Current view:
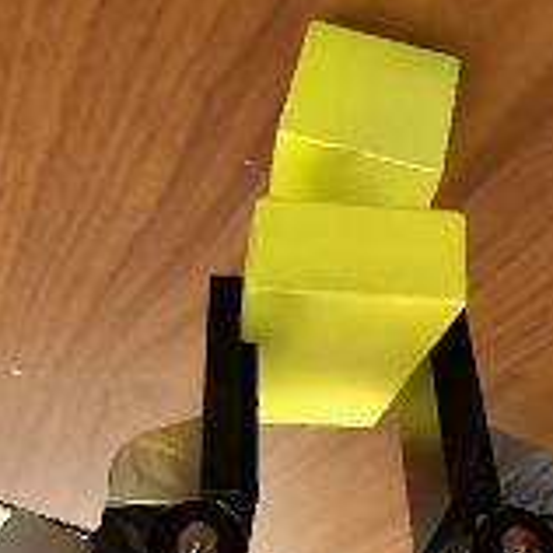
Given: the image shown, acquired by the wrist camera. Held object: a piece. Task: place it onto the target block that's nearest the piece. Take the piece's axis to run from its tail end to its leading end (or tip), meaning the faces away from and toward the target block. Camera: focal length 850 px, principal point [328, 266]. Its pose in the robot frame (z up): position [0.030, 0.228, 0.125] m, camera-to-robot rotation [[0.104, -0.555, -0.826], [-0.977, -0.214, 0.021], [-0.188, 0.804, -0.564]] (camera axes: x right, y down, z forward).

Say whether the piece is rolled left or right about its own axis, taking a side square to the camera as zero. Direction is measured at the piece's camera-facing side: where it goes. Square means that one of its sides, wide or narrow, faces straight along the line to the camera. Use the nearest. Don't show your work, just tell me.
Right
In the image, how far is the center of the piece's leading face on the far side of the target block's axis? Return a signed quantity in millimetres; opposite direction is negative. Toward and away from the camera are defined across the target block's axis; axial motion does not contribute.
-0.1
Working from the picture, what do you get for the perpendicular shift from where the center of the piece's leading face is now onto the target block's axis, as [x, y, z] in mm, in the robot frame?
[-0.1, 0.2, 0.0]
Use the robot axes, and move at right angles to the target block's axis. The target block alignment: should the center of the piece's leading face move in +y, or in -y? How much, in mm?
+y, 0.2 mm
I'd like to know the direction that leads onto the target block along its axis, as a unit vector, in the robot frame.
[0.00, 0.00, -1.00]
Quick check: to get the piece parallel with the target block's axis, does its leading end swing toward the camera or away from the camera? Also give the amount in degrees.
Away, 8°
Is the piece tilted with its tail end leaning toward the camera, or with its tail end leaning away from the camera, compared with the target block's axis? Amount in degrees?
Away, 8°
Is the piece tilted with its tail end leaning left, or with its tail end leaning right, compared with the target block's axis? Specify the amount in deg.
Right, 12°
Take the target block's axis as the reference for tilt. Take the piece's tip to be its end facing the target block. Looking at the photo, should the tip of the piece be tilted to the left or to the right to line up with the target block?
To the right.
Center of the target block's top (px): [346, 208]
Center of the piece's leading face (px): [328, 290]
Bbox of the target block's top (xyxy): [260, 132, 446, 272]
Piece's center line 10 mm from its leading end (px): [328, 347]
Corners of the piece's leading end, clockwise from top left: [256, 192], [466, 207], [375, 355], [231, 348]
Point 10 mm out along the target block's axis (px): [335, 253]
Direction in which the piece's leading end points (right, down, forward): [-0.01, -0.90, 0.43]
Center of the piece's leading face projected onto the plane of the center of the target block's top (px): [347, 208]
